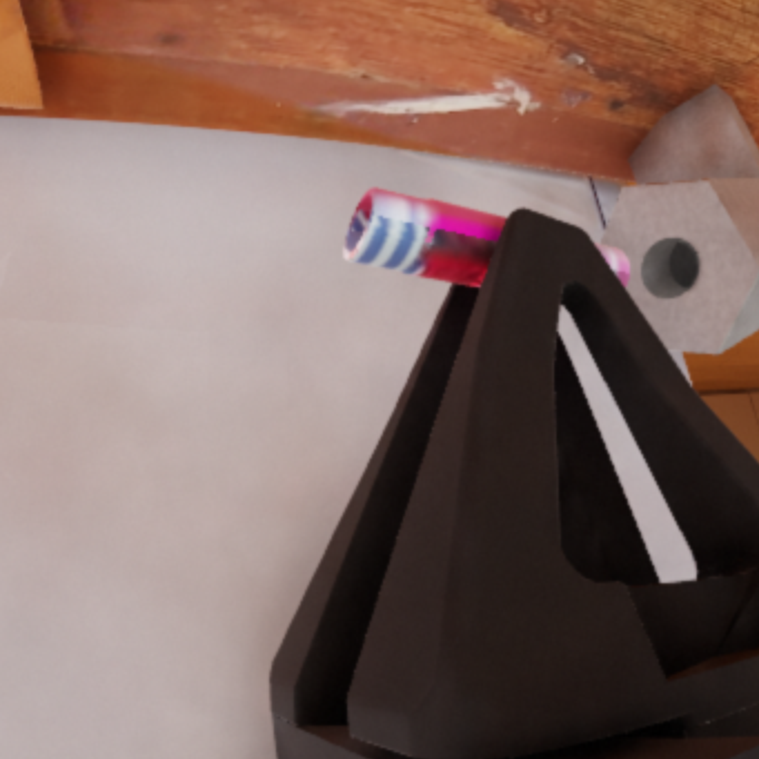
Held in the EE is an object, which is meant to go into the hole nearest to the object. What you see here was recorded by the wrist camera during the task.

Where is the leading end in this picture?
(608, 278)
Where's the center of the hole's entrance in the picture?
(669, 268)
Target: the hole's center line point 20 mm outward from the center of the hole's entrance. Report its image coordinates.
(624, 281)
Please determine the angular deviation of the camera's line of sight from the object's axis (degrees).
49 degrees
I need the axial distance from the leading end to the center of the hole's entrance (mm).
29.8 mm
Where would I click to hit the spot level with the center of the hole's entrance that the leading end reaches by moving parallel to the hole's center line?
(679, 259)
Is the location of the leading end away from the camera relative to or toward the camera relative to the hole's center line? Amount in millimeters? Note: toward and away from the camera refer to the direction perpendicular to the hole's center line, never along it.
toward, 3.3 mm
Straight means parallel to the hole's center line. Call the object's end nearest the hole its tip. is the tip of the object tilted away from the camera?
no
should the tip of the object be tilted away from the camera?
yes
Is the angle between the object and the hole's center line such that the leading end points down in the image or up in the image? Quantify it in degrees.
down, 20 degrees
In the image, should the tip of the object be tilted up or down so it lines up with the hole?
up
